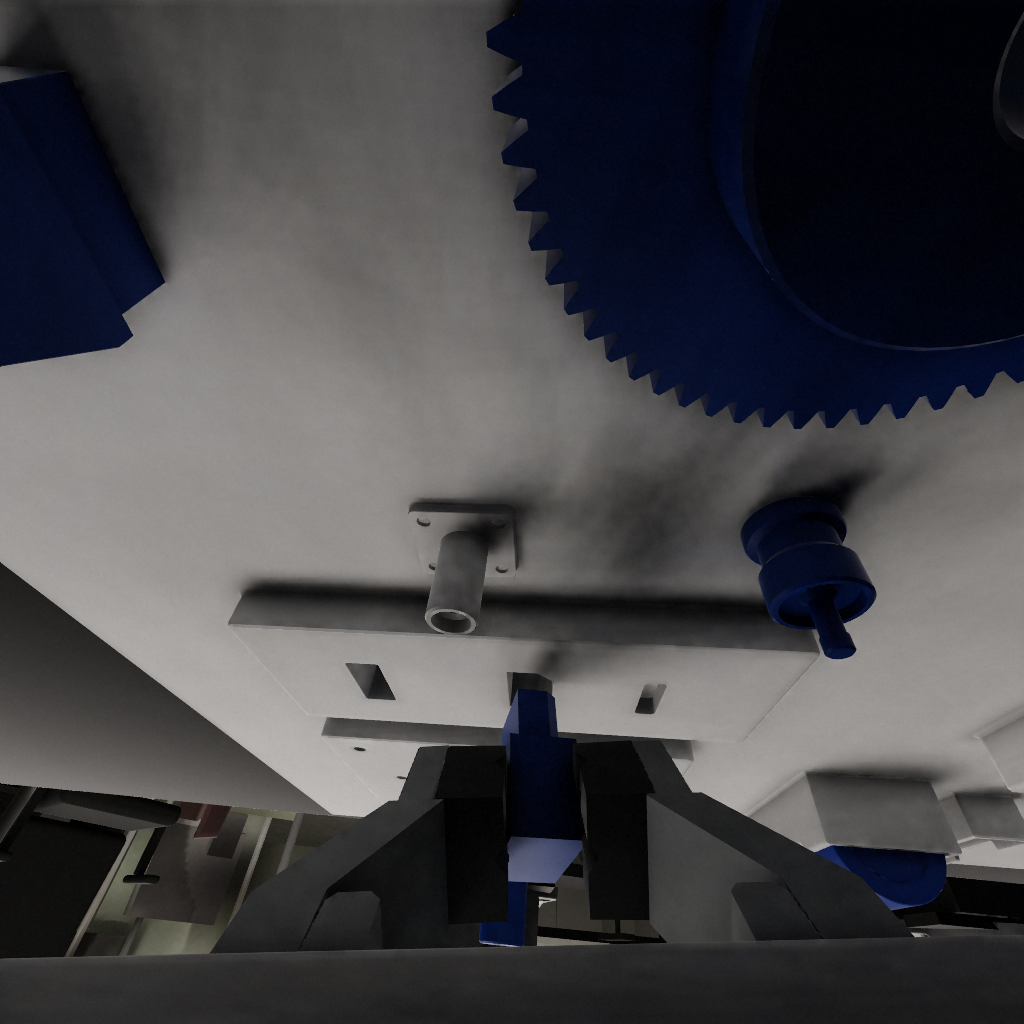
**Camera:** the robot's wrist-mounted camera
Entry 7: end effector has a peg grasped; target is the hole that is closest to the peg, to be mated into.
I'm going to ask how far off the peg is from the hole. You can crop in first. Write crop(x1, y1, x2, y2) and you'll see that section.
crop(410, 590, 780, 960)
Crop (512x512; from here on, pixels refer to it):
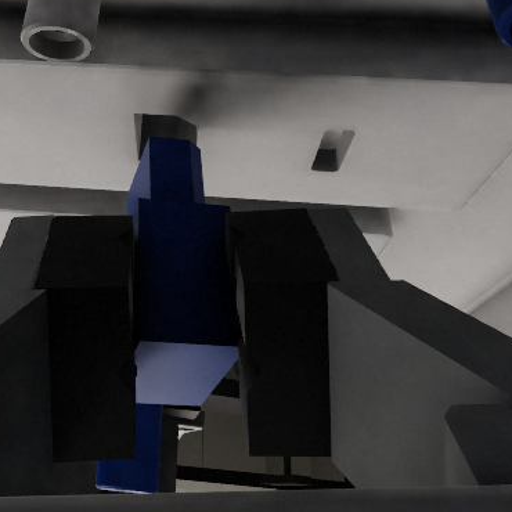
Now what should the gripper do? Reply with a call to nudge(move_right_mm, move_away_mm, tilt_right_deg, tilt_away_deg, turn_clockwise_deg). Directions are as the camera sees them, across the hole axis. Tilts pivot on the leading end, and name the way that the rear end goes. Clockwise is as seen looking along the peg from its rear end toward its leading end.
nudge(0.2, 7.5, -5, 9, 0)
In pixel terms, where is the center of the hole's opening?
(166, 140)
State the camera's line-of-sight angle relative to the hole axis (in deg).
67°
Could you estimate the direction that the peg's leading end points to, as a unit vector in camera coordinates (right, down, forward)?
[-0.01, -0.62, 0.79]
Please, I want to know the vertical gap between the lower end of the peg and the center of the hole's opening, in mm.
7.5 mm
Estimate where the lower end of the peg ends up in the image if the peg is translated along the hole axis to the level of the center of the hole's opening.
(166, 121)
